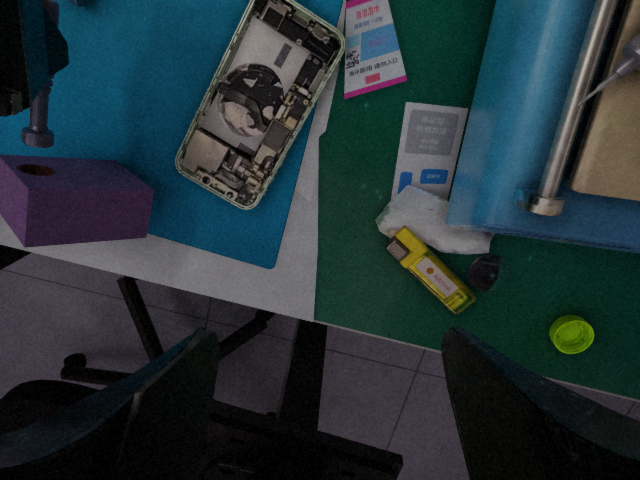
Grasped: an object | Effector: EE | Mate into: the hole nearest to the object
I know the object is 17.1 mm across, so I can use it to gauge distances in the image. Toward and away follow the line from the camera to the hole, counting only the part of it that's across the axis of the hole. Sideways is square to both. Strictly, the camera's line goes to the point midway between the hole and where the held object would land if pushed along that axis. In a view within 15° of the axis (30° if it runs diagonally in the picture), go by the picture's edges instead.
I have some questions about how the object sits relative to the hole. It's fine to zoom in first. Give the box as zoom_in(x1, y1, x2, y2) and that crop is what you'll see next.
zoom_in(0, 50, 130, 180)
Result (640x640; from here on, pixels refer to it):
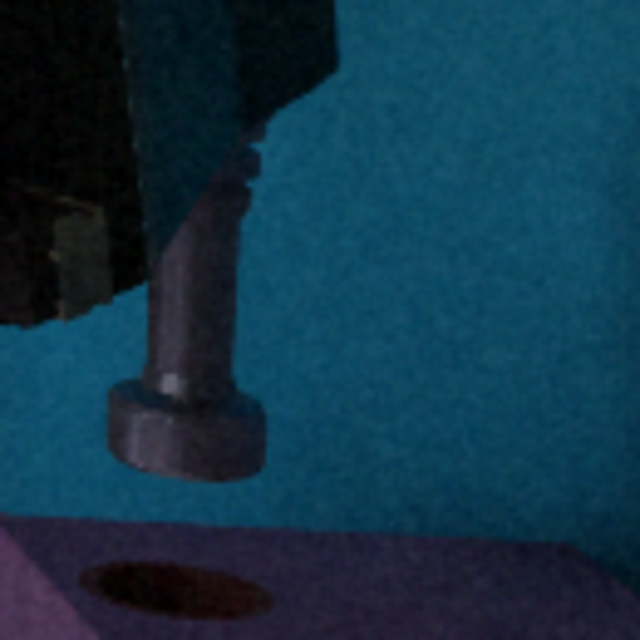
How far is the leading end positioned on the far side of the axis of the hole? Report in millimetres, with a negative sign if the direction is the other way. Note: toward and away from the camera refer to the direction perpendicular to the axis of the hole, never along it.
-0.2
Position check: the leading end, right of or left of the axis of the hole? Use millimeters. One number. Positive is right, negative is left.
-0.1
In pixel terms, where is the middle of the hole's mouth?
(178, 590)
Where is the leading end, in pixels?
(186, 461)
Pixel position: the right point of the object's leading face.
(265, 470)
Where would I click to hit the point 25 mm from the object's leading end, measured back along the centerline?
(193, 264)
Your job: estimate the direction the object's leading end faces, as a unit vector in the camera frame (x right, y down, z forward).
[-0.27, 0.89, 0.38]
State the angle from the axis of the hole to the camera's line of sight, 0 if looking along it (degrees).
71°
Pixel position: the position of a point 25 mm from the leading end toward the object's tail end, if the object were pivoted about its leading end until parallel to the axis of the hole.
(200, 264)
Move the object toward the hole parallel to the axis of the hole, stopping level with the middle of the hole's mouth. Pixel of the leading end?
(177, 591)
